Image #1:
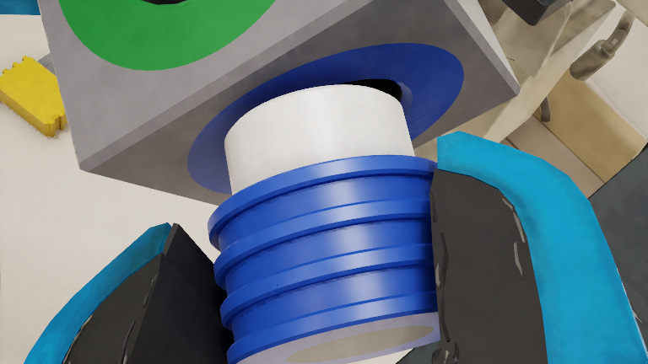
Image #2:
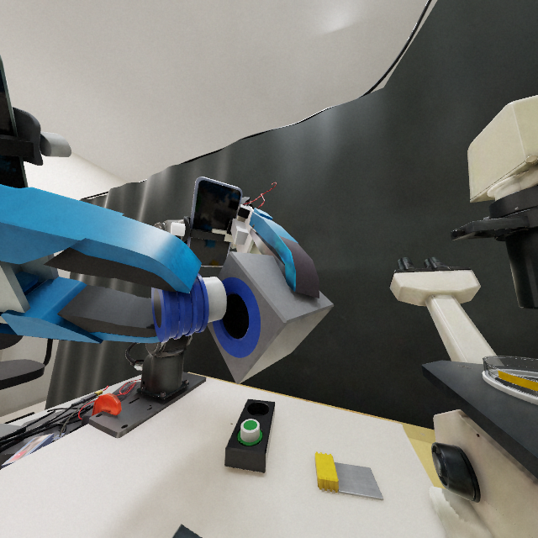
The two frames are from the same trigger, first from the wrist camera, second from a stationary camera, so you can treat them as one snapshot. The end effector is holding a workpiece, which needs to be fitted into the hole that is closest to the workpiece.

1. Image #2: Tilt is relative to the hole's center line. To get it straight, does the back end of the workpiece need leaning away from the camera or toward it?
Toward the camera
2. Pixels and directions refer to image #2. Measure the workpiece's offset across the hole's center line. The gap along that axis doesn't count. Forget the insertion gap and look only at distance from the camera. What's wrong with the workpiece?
Too far from the camera.
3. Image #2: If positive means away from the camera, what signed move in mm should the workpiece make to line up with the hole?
-7.5 mm
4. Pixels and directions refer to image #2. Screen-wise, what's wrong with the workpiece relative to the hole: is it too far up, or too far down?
It's too far up on the screen.
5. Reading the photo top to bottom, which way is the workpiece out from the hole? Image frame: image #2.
Toward the top
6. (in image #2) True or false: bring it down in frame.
True
